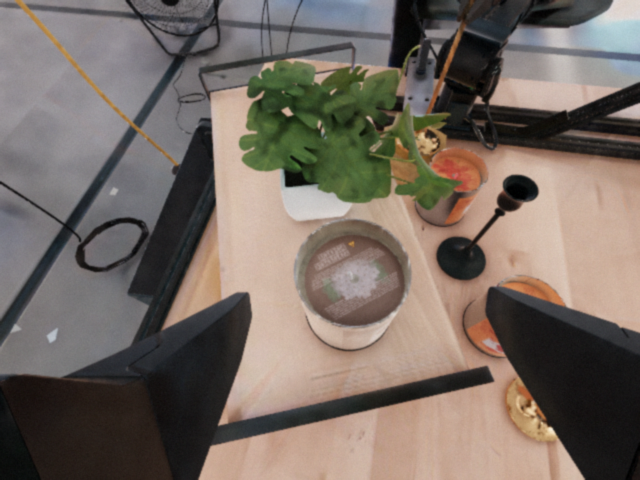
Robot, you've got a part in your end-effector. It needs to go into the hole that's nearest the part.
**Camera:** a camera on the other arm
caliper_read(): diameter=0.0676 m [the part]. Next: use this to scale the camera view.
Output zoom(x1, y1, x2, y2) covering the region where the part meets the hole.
zoom(290, 0, 560, 270)
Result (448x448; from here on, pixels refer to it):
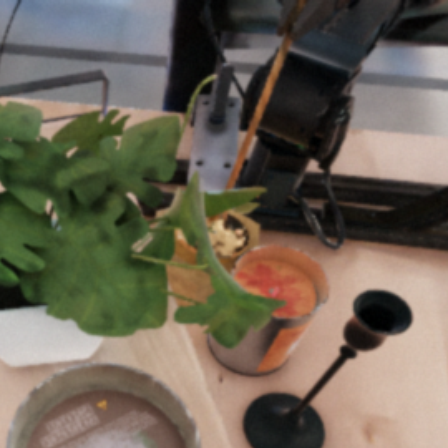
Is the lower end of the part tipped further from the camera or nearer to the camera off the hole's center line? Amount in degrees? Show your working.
If it were straight, the part would be seen about 46° from end-on
It's seen about 55° from end-on
Its upper end leans 55 - 46 = 9° further from the camera, so its lower end points nearer to the camera
So: nearer, 9 degrees
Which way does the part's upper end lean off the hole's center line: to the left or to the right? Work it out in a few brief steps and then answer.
Lower end at (210, 234)
50 mm back along its center line: (230, 185)
If it were straight, that would be at (224, 190)
The difference has a component of 4.3 px to the right
At about 1.22 px/mm, that's 4.3 / 1.22 = 3.5 mm
Its upper end leans asin(3.5 / 50) = 4° that way, so its lower end points to the left
So: right
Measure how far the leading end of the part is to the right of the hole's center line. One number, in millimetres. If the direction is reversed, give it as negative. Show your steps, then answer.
Lower end at (210, 234), hole at (204, 238)
Gap along the axis ≈ 14.7 mm
Pushed straight in, it lands at (207, 245)
Its miss has a component of 4.6 px to the right
Scale that way ≈ 1.07 px/mm
Offset = 4.6 / 1.07 = 4.3 mm
So: 4.3
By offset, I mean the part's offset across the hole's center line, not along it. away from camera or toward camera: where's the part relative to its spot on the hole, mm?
toward camera, 7.7 mm
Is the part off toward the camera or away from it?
toward
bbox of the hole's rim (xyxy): [168, 212, 241, 266]
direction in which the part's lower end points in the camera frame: [-0.07, 0.56, 0.83]
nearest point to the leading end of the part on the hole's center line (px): (208, 227)
